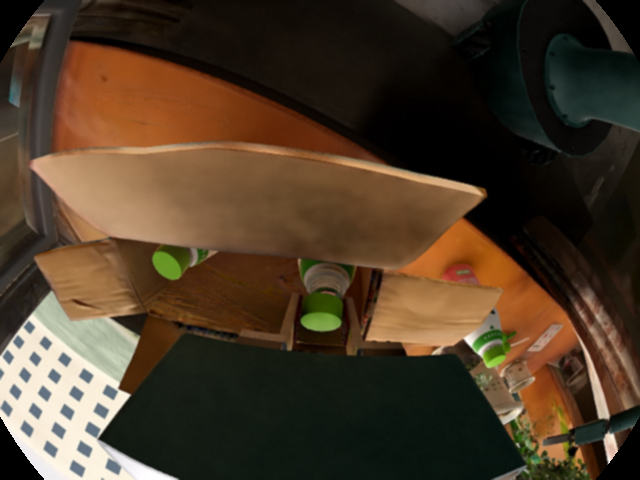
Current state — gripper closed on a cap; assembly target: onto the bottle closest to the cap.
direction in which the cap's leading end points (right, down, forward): [0.05, -0.68, 0.73]
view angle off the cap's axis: 58°
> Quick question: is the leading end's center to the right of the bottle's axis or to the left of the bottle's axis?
left
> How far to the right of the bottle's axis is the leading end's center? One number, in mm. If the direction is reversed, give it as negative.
-3
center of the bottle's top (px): [325, 299]
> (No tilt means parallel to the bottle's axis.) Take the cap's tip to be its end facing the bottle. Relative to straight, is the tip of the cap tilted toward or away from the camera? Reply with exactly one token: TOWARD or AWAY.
TOWARD
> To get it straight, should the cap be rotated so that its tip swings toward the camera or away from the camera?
Away from the camera
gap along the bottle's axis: 5 mm
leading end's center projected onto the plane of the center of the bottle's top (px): [322, 299]
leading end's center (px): [322, 304]
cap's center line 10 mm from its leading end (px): [321, 315]
